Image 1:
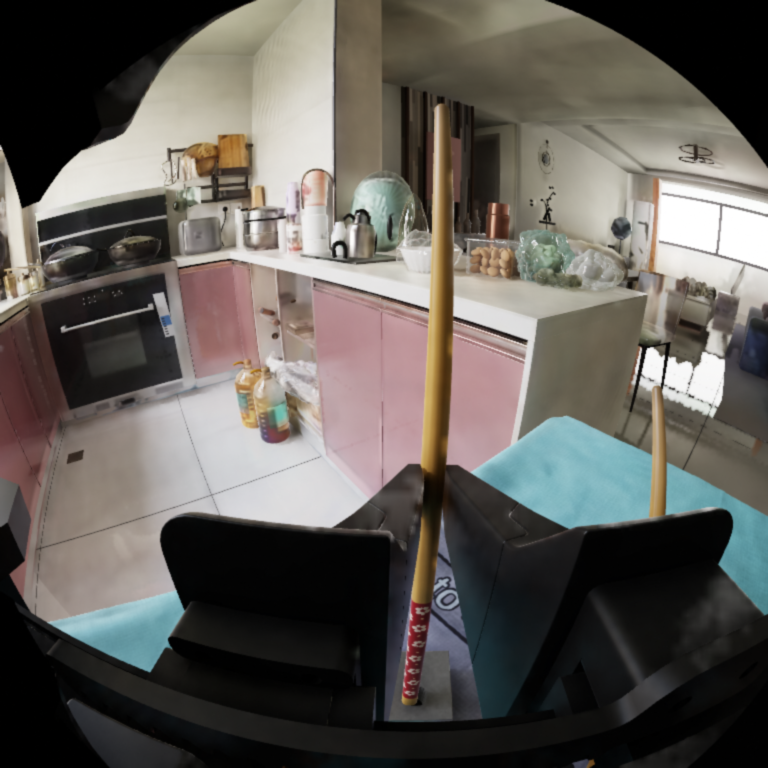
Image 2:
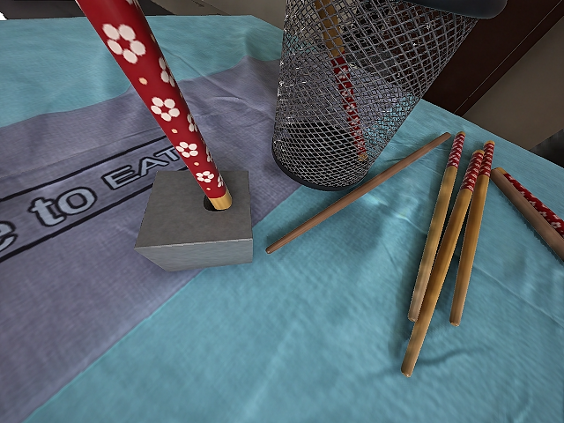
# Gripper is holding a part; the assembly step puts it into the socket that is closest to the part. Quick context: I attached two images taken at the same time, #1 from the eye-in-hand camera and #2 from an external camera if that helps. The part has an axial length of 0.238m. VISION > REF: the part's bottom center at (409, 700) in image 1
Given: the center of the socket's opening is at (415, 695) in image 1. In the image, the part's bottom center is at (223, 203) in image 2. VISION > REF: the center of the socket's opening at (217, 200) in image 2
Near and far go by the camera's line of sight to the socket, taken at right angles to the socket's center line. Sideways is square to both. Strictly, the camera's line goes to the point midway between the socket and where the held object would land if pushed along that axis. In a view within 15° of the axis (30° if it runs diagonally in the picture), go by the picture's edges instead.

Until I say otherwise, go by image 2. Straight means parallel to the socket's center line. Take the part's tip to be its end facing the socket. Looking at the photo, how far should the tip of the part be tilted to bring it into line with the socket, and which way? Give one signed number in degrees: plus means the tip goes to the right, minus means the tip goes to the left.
-11°

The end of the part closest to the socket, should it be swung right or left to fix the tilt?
It should be swung left.

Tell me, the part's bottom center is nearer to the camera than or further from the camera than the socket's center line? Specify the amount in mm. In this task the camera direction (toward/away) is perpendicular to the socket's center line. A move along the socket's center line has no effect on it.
Nearer, 3 mm
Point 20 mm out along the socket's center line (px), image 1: (418, 684)
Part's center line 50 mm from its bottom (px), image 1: (416, 648)
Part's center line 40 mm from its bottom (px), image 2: (170, 110)
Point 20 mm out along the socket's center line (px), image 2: (208, 166)
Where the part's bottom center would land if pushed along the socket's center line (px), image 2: (224, 205)
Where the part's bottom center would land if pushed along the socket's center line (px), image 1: (409, 700)

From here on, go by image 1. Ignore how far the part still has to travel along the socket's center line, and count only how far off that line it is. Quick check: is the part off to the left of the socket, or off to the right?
It's off to the left.

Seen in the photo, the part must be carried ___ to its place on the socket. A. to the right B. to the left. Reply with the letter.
A

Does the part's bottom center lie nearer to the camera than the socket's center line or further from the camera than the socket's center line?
Nearer

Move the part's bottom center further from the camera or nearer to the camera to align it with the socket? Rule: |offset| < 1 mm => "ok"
Further

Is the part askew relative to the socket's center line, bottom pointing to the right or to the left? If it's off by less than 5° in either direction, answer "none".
none

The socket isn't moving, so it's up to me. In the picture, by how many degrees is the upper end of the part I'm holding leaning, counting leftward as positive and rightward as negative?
2°
